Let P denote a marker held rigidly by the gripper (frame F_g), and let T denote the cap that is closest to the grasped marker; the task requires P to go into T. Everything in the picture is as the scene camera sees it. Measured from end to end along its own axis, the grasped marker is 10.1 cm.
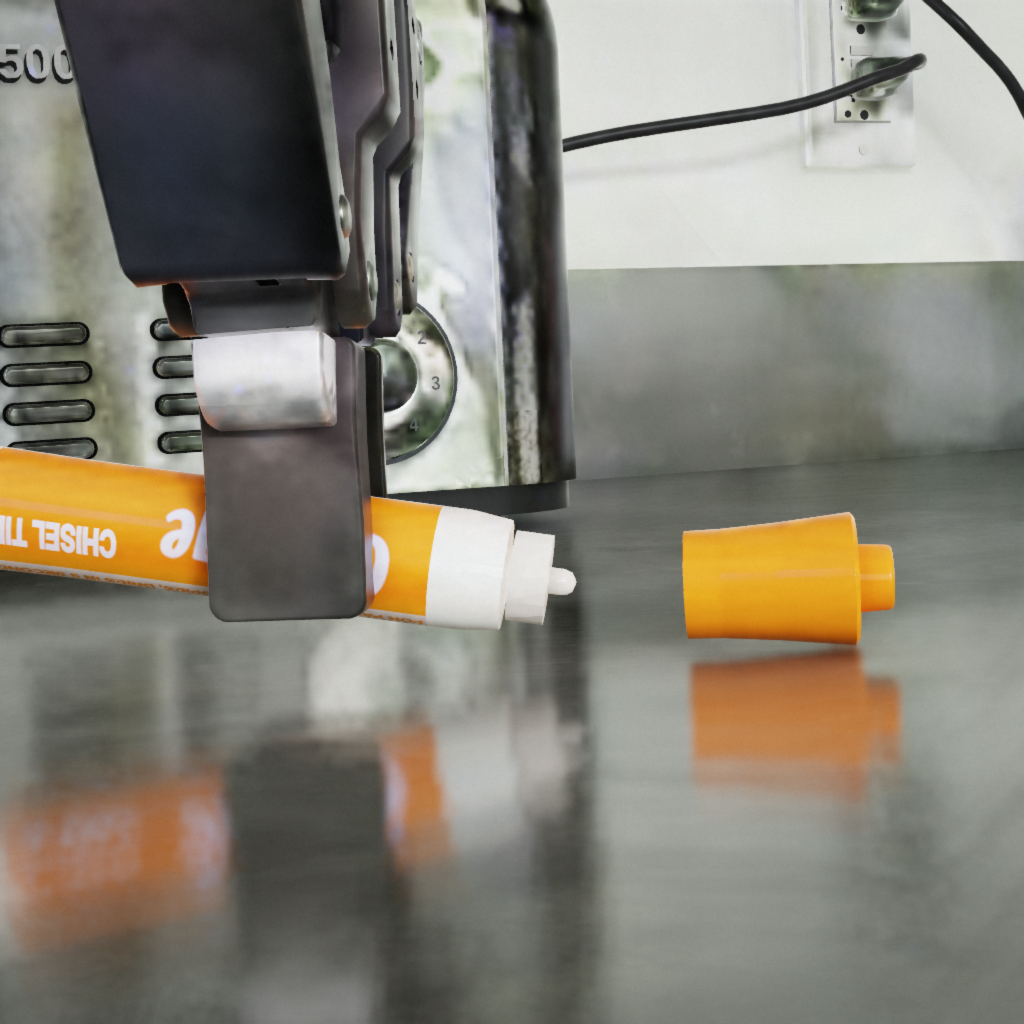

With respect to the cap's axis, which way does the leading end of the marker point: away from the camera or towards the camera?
Away
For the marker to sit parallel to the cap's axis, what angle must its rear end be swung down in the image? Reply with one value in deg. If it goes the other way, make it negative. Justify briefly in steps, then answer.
Leading end at [576, 583]
50 mm back along its center line: [228, 537]
If it were straight, that would be at [235, 597]
The difference has a component of 58.9 px up in the image
At about 6.93 px/mm, that's 58.9 / 6.93 = 8.5 mm
Its rear end leans asin(8.5 / 50) = 10° that way, so its leading end points down in the image
Final answer: 10
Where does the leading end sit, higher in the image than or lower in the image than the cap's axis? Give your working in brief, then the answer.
Leading end at [576, 583], cap at [686, 584]
Gap along the axis ≈ 15.1 mm
Pushed straight in, it lands at [683, 579]
Its miss has a component of 5.3 px up in the image
Scale that way ≈ 7.09 px/mm
Offset = 5.3 / 7.09 = 0.7 mm
Final answer: Higher
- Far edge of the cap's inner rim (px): [688, 584]
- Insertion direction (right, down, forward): [0.99, -0.05, -0.16]
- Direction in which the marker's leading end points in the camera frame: [0.99, 0.13, -0.06]
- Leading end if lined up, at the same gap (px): [581, 588]
